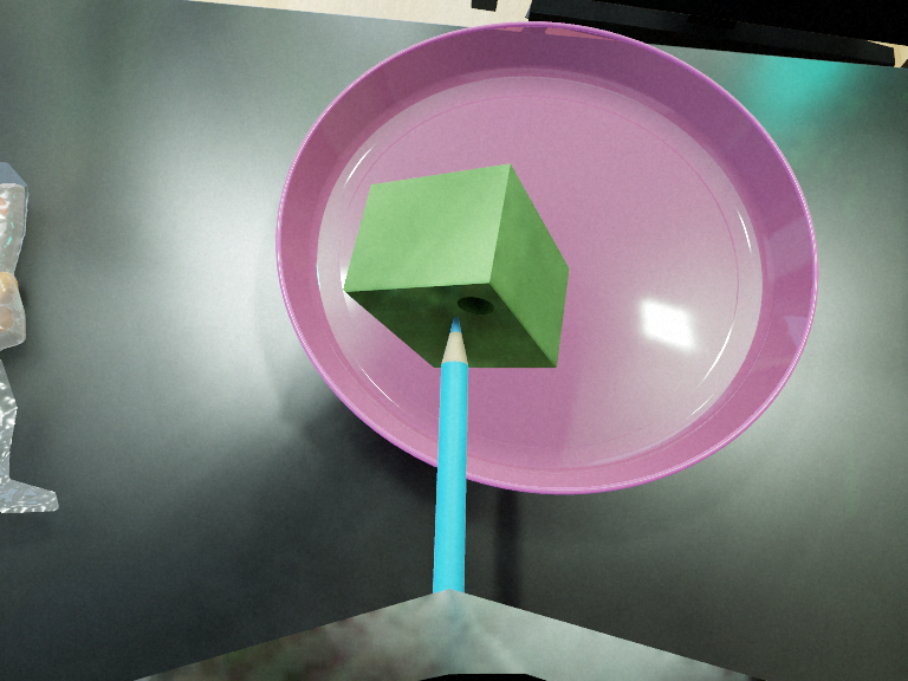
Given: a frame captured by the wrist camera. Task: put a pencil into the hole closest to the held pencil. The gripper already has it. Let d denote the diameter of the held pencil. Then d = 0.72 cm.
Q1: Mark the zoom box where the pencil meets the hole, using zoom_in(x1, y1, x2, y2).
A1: zoom_in(380, 270, 540, 430)
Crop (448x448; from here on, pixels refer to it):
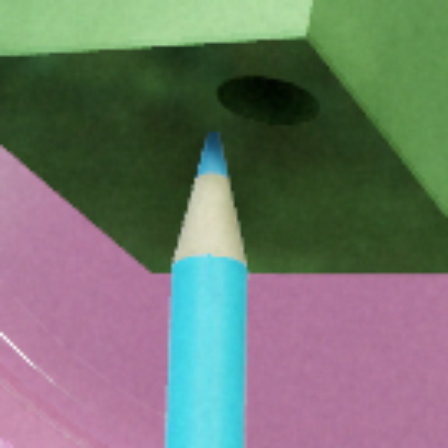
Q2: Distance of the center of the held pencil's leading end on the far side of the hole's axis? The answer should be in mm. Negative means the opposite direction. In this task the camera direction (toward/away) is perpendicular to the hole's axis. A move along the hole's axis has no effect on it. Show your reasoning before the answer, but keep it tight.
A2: Leading end at (213, 131), hole at (268, 101)
Gap along the axis ≈ 2.1 mm
Pushed straight in, it lands at (217, 112)
Its miss has a component of 20.0 px further from the camera
Scale that way ≈ 4.35 px/mm
Offset = 20.0 / 4.35 = 4.6 mm
Final answer: +4.6
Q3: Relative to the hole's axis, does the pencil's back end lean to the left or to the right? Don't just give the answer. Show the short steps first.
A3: Leading end at (213, 131)
20 mm back along its center line: (208, 323)
If it were straight, that would be at (176, 321)
The difference has a component of 31.6 px to the right
At about 10.63 px/mm, that's 31.6 / 10.63 = 3.0 mm
Its back end leans asin(3.0 / 20) = 9° that way, so its leading end points to the left
Final answer: Right
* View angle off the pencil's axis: 65 deg
